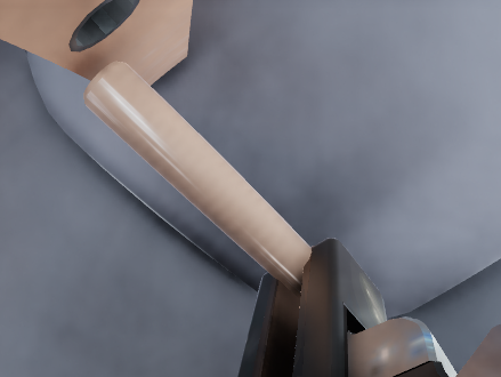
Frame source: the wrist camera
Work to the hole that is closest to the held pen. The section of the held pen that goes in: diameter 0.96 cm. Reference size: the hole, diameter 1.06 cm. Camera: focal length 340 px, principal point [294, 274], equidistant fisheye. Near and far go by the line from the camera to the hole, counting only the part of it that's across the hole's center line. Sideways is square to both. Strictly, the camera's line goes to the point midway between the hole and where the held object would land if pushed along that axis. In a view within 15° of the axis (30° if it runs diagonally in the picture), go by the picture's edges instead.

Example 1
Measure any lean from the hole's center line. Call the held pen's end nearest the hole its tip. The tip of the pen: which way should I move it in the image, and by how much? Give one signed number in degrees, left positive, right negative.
-5°
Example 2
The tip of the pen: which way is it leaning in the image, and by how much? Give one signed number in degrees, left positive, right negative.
5°
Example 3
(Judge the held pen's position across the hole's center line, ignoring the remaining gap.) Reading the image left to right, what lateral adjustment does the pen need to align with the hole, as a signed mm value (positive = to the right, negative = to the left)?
+6 mm
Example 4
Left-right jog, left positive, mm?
-6 mm
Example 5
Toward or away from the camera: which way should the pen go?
Toward the camera
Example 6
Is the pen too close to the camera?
No.
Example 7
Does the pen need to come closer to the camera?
Yes.
